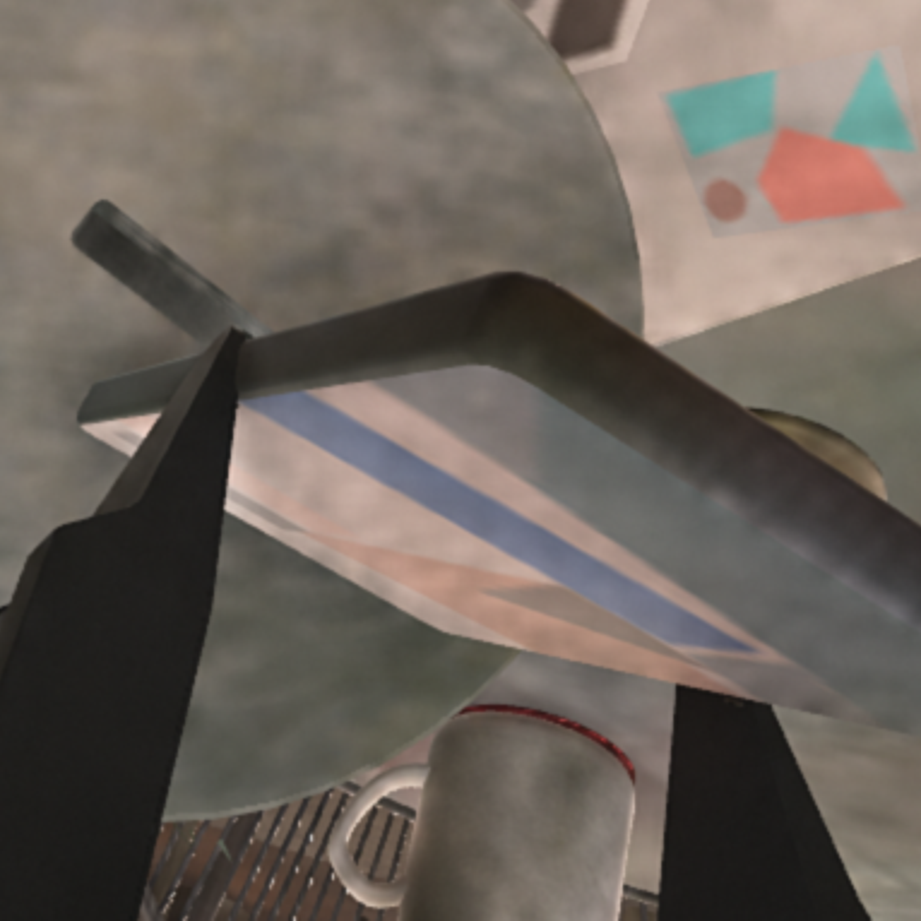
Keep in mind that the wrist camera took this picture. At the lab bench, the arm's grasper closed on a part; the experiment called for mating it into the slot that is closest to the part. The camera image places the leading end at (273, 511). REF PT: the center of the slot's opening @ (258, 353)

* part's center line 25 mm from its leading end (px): (348, 516)
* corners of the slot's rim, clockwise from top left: (101, 194), (429, 455), (400, 497), (65, 239)
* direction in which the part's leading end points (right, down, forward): [-0.42, 0.23, 0.88]
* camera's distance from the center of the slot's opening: 18.5 cm
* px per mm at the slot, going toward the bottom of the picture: 6.8
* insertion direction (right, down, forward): [-0.38, -0.02, 0.92]
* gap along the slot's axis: 7.3 mm
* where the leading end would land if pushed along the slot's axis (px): (256, 497)
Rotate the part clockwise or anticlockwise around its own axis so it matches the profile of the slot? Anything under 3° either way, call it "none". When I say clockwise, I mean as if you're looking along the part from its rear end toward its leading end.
clockwise
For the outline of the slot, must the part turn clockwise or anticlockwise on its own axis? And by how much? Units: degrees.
clockwise, 5.6°
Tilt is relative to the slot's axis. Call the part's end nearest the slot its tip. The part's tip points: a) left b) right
a
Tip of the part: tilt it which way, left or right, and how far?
3.2° to the right
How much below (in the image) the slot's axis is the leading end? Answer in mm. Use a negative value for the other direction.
+21.0
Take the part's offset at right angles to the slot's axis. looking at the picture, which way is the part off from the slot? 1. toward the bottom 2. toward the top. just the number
1
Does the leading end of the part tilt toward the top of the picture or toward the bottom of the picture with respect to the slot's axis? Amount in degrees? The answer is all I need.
down, 14.5°
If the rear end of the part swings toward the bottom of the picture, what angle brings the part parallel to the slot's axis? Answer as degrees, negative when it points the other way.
+14.5
